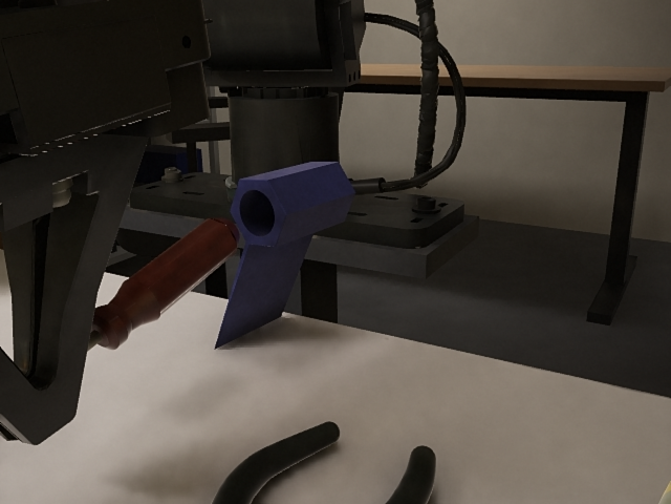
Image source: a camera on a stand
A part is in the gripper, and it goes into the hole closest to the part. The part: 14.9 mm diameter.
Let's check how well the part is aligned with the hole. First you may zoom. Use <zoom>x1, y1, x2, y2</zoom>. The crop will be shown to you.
<zoom>90, 130, 310, 350</zoom>
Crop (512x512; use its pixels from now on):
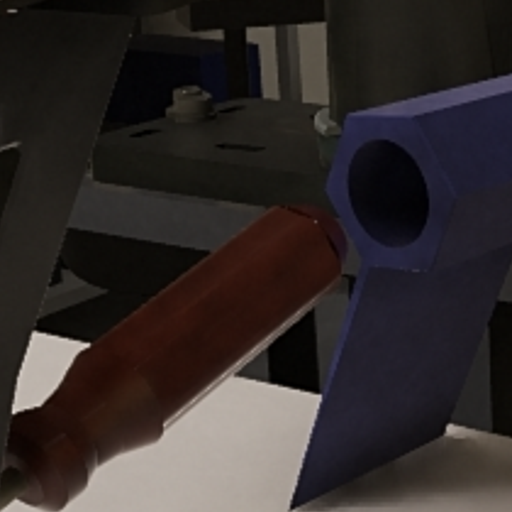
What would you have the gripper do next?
Tilt the part's rear end 16° up in the image, pivoting on its leading end. Move the part 2.6 mm up in the image and 4.0 mm toward the camera. Then push it straight in.
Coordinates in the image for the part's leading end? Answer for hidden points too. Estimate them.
(323, 232)
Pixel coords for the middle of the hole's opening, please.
(387, 193)
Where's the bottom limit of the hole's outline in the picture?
(404, 247)
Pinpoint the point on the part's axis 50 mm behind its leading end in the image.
(77, 429)
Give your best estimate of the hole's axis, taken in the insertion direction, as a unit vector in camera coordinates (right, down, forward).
[0.60, -0.25, 0.76]
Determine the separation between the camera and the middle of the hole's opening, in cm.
23.4 cm
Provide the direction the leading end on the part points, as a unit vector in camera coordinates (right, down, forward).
[0.49, -0.50, 0.72]
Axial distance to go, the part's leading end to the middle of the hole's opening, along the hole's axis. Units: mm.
10.6 mm
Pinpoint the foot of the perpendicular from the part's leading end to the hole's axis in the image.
(336, 209)
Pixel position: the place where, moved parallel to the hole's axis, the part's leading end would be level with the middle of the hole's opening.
(374, 216)
